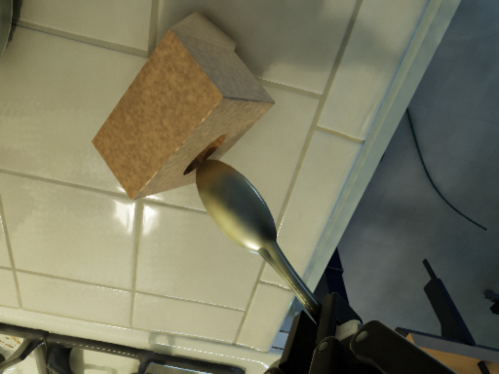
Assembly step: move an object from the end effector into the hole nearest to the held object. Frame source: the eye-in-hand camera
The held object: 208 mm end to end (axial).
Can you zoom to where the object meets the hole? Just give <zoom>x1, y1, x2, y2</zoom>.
<zoom>110, 80, 350, 320</zoom>
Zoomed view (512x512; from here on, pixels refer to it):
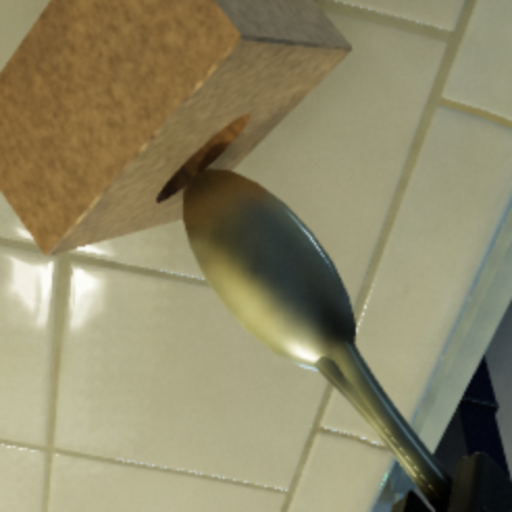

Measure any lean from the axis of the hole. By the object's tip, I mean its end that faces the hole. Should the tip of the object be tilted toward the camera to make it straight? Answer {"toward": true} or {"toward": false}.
{"toward": false}

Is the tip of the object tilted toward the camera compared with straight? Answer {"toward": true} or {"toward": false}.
{"toward": true}
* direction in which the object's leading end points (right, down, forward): [-0.62, -0.78, 0.10]
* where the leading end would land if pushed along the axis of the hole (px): (191, 176)
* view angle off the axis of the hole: 73°
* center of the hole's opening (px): (202, 159)
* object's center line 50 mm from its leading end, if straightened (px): (311, 338)

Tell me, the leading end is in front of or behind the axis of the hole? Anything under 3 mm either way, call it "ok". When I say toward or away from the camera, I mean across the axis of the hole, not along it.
behind

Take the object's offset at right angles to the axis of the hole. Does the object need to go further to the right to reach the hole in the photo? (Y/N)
Y

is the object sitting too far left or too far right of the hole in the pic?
too far left

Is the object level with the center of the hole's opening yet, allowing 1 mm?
yes
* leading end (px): (191, 176)

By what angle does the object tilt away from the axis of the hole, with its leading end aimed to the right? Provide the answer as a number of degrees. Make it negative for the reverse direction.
-2

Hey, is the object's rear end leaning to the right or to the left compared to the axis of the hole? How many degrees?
right, 2°
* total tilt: 3°
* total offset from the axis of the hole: 7.4 mm
